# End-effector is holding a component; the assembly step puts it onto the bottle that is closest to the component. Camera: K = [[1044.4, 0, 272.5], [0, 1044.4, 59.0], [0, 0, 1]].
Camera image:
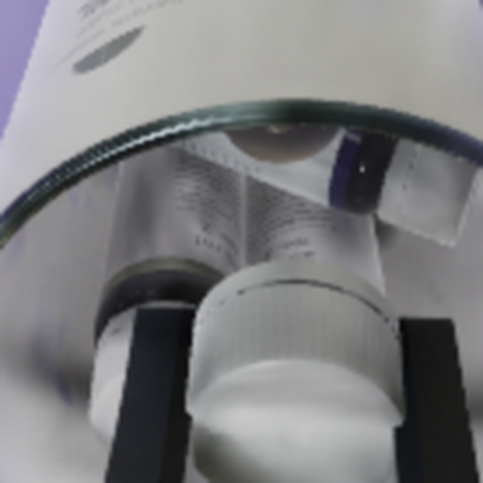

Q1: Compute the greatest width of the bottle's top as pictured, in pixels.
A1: 126 px
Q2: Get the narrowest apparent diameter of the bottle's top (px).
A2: 106 px
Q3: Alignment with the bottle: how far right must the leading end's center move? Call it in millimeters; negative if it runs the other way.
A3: 0.5
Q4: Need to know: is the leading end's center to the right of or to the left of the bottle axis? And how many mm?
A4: Left, 0.5 mm
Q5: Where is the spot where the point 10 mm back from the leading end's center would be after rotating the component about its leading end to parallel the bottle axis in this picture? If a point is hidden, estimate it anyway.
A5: (301, 412)
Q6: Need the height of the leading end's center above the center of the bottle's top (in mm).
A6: 32.8 mm
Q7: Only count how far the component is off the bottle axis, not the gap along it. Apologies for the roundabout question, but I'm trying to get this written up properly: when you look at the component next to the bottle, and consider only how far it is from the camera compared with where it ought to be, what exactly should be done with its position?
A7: Move it closer to the camera
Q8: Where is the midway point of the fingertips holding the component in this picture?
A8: (294, 377)
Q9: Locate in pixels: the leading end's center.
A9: (296, 337)
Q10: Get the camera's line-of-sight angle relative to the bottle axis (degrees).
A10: 32.2°
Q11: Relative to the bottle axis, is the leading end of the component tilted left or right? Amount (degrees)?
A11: Right, 4.0°
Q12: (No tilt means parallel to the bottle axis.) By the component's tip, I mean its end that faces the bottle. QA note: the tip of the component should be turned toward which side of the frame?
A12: Left
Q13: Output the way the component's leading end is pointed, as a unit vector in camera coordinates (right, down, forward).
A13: [0.03, -0.50, 0.87]
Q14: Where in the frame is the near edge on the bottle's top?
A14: (278, 57)
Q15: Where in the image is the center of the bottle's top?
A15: (282, 112)
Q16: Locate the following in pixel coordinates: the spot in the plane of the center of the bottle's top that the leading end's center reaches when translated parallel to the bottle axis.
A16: (282, 157)
